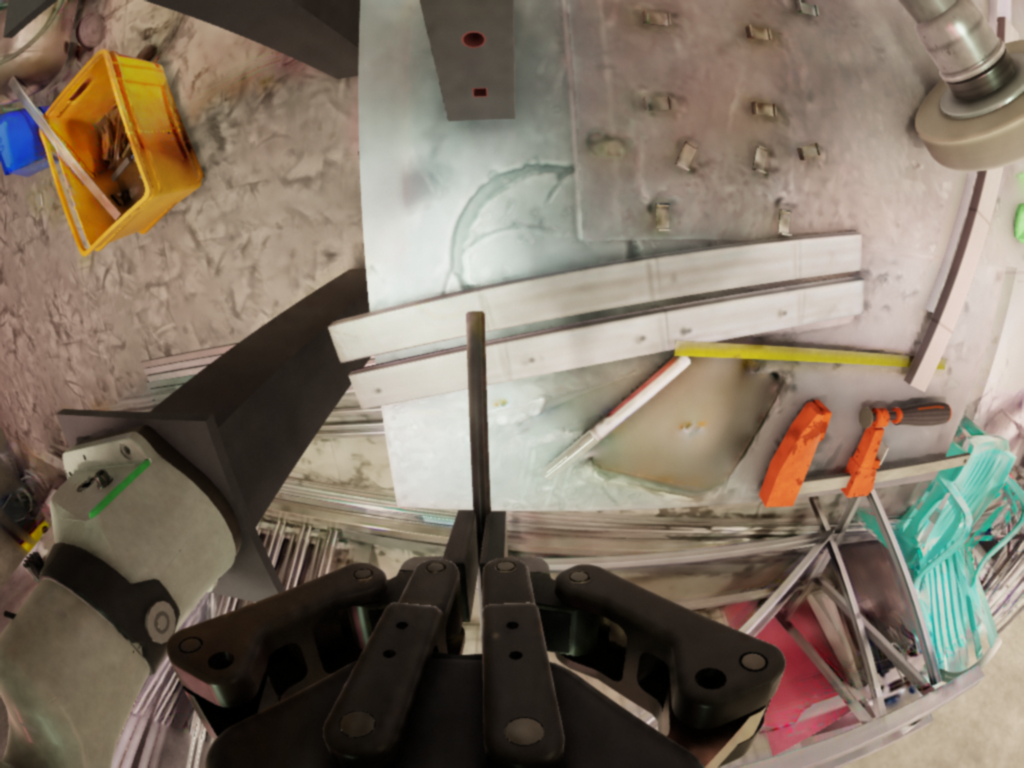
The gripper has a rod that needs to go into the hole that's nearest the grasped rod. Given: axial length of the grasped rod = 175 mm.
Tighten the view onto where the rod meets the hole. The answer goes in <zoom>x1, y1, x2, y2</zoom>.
<zoom>160, 0, 720, 560</zoom>
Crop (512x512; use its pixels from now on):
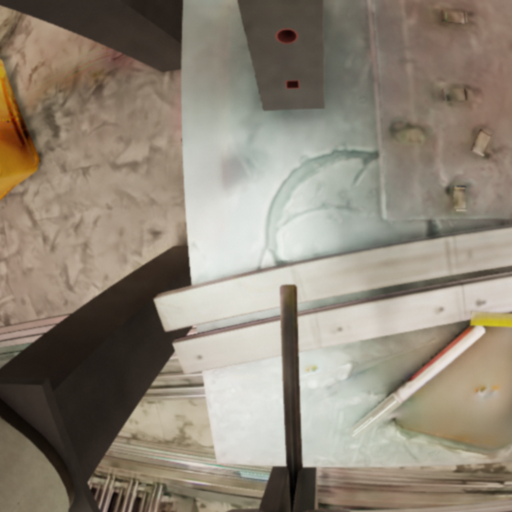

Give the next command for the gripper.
Tilt the rod's rear end 11° closer to the camera, pivoting on its leading end. Move the rod 3 mm left and 8 mm closer to the camera. Then slide it straight in.
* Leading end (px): [288, 284]
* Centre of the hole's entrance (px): [286, 36]
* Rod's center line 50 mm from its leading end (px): [292, 424]
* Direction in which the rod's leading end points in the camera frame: [-0.02, -0.99, -0.12]
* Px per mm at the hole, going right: 2.3
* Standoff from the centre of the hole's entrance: 112 mm
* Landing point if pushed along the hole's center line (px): [293, 47]
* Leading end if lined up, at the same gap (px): [279, 279]
